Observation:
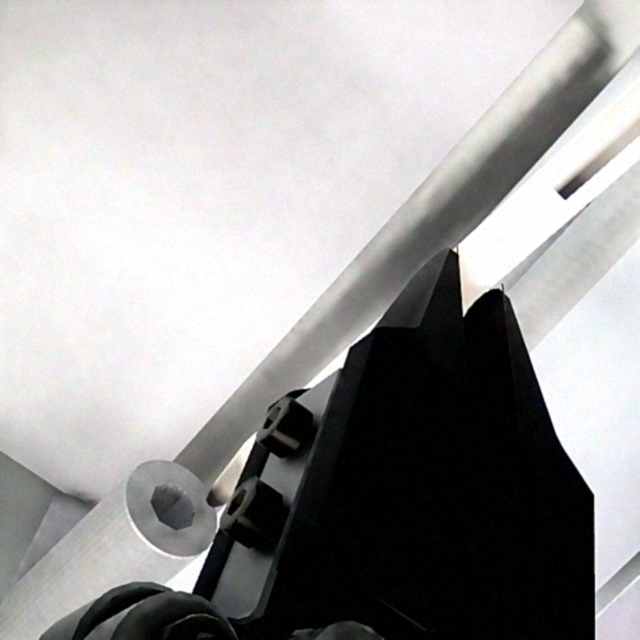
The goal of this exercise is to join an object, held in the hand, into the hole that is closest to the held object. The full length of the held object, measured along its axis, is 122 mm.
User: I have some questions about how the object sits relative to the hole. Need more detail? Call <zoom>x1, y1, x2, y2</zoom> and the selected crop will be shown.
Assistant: <zoom>110, 430, 280, 600</zoom>
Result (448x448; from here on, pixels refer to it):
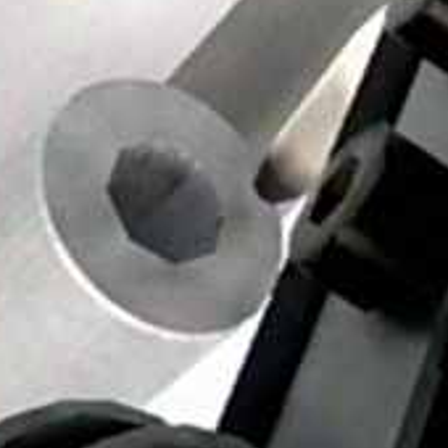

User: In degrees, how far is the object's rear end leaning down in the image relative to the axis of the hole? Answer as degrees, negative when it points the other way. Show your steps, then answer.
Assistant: Leading end at [269, 188]
10 mm back along its center line: [351, 114]
If it were straight, that would be at [353, 115]
The difference has a component of 2.2 px up in the image
At about 14.49 px/mm, that's 2.2 / 14.49 = 0.2 mm
Its rear end leans asin(0.2 / 10) = 1° that way, so its leading end points down in the image
So: -1

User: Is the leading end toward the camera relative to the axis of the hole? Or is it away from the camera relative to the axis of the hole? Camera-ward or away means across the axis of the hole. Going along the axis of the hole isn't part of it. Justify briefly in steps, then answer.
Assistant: Leading end at [269, 188], hole at [167, 201]
Gap along the axis ≈ 1.4 mm
Pushed straight in, it lands at [257, 198]
Its miss has a component of 71.0 px away from the camera
Scale that way ≈ 10.25 px/mm
Offset = 71.0 / 10.25 = 6.9 mm
So: away

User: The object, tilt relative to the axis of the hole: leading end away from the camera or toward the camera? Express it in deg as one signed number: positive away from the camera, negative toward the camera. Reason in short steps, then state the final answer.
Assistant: If it were straight, the object would be seen about 48° from end-on
It's seen about 48° from end-on
Its rear end leans 48 - 48 = 0°
So: 0
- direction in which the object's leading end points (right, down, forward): [-0.64, 0.63, 0.44]
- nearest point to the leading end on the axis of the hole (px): [179, 190]
